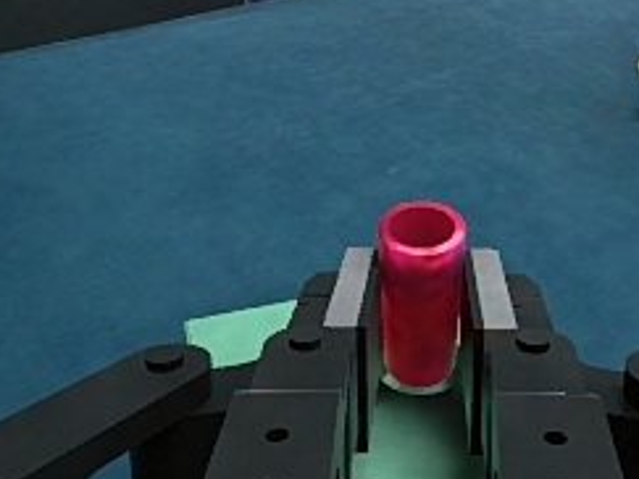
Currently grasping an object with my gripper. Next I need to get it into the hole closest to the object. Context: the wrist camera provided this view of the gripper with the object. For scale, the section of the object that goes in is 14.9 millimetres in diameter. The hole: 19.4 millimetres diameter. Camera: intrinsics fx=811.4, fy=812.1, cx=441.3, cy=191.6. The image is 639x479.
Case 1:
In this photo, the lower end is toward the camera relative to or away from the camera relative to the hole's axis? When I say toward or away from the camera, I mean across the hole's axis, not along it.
toward
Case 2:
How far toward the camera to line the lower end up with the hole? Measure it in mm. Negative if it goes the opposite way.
-2.8
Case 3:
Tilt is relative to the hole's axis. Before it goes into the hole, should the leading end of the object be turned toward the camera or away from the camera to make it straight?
toward
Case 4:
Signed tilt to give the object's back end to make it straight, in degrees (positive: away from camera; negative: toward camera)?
+3.6°
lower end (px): (420, 363)
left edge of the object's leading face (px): (385, 362)
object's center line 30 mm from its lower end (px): (421, 250)
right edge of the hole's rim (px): (465, 361)
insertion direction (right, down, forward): [-0.04, 0.85, 0.52]
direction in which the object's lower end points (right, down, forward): [-0.02, 0.82, 0.58]
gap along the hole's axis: 2.0 mm
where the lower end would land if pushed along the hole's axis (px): (420, 370)
